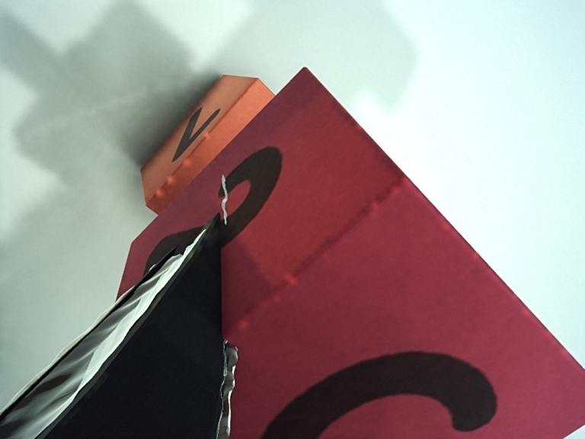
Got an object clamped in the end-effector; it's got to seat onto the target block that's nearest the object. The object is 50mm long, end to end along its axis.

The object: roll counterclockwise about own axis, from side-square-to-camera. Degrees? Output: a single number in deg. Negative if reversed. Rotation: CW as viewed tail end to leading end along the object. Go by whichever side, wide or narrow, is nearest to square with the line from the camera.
27

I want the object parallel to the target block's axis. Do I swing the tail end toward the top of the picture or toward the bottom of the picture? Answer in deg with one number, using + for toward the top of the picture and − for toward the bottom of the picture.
11

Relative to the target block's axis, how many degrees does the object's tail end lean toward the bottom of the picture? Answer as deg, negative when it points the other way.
11

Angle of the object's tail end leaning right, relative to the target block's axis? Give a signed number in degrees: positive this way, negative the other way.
-10

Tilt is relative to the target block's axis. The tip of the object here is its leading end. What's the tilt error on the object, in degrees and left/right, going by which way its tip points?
10° right

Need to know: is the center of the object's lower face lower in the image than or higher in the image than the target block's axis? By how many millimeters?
Higher, 3.8 mm

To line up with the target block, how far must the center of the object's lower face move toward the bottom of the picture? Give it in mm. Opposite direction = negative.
3.8

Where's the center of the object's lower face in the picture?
[299, 232]

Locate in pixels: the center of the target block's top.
[262, 195]

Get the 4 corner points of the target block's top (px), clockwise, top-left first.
[257, 75], [364, 185], [267, 296], [143, 205]

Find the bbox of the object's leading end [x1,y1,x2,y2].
[130, 64, 451, 352]

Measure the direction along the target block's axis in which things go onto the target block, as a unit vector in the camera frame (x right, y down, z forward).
[-0.33, -0.30, 0.90]

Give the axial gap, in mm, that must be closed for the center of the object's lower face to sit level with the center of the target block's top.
45.7 mm

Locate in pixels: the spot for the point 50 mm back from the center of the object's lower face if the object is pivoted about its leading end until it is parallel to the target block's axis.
[438, 367]
